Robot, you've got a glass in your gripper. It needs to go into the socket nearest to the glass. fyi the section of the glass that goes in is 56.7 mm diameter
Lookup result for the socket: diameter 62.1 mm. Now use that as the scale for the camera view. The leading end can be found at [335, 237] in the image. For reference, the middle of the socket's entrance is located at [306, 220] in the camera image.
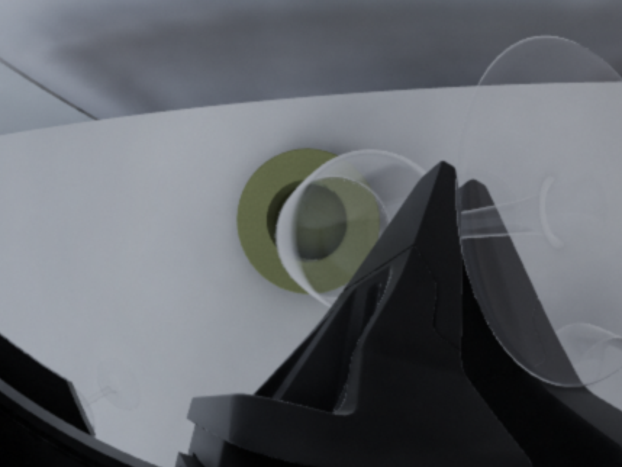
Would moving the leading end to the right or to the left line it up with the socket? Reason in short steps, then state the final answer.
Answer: Leading end at [335, 237], socket at [306, 220]
Gap along the axis ≈ 122.0 mm
Pushed straight in, it lands at [347, 235]
Its miss has a component of 41.6 px to the right
Scale that way ≈ 1.32 px/mm
Offset = 41.6 / 1.32 = 31.5 mm
Answer: left
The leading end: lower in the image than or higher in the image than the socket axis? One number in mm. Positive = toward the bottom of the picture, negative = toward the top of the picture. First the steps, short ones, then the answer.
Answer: Leading end at [335, 237], socket at [306, 220]
Gap along the axis ≈ 122.0 mm
Pushed straight in, it lands at [347, 235]
Its miss has a component of 12.6 px toward the bottom of the picture
Scale that way ≈ 1.33 px/mm
Offset = 12.6 / 1.33 = 9.5 mm
Answer: 9.5
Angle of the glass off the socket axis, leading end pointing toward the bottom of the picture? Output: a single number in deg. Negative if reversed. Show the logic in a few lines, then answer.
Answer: Leading end at [335, 237]
50 mm back along its center line: [381, 232]
If it were straight, that would be at [323, 239]
The difference has a component of 7.8 px toward the top of the picture
At about 3.16 px/mm, that's 7.8 / 3.16 = 2.5 mm
Its back end leans asin(2.5 / 50) = 3° that way, so its leading end points toward the bottom of the picture
Answer: 3
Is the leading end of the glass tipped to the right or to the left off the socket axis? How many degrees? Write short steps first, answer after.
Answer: Leading end at [335, 237]
50 mm back along its center line: [381, 232]
If it were straight, that would be at [323, 239]
The difference has a component of 57.7 px to the right
At about 3.18 px/mm, that's 57.7 / 3.18 = 18.1 mm
Its back end leans asin(18.1 / 50) = 21° that way, so its leading end points to the left
Answer: 21° left
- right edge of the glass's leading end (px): [391, 239]
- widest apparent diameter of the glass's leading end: 121 px
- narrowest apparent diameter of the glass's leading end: 115 px
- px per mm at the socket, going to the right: 1.3
